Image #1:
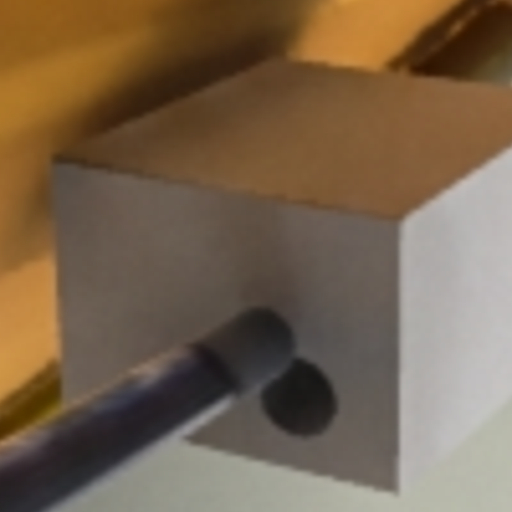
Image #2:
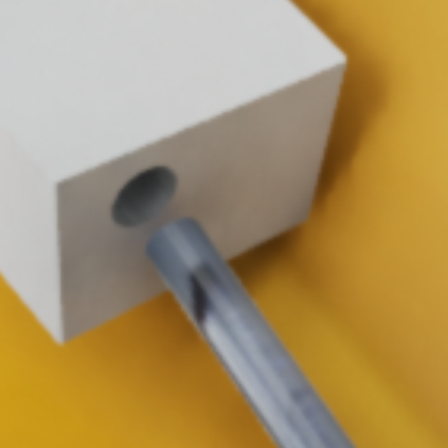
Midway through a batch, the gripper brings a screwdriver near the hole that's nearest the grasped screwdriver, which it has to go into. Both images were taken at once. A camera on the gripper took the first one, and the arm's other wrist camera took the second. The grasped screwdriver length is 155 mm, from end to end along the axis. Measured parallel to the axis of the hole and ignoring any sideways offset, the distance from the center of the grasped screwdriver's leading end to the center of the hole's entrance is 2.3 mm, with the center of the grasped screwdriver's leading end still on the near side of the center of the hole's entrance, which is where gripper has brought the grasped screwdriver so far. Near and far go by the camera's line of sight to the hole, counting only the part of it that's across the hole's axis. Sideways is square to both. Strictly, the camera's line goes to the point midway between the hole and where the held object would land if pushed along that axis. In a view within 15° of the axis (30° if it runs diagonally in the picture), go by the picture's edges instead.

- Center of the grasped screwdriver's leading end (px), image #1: (261, 342)

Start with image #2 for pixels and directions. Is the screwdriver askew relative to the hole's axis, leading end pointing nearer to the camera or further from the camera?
Nearer
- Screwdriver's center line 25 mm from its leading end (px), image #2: (291, 409)
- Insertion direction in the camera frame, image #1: [0.58, -0.11, 0.81]
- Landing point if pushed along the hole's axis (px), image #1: (273, 334)
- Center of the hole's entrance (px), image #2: (144, 197)
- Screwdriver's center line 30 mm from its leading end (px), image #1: (94, 440)
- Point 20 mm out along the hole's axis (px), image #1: (180, 479)
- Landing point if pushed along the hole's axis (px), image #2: (160, 225)
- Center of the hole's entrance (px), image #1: (296, 397)
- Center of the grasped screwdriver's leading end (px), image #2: (172, 238)

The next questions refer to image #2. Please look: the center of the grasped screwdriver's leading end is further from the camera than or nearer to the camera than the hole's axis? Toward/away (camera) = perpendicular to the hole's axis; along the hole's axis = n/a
Further

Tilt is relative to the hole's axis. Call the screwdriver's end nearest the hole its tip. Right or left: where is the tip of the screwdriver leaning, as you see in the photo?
right

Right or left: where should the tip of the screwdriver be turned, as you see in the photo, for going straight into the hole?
left
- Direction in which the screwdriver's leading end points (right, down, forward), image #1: [0.51, -0.02, 0.86]
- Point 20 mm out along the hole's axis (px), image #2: (257, 322)

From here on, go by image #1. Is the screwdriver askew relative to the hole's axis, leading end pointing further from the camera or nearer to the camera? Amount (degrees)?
Further, 7°

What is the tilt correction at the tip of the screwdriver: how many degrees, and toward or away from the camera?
7° toward the camera

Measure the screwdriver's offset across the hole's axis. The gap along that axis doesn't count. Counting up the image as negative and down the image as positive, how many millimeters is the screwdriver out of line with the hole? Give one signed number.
-6 mm

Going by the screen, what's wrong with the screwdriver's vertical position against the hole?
It's high
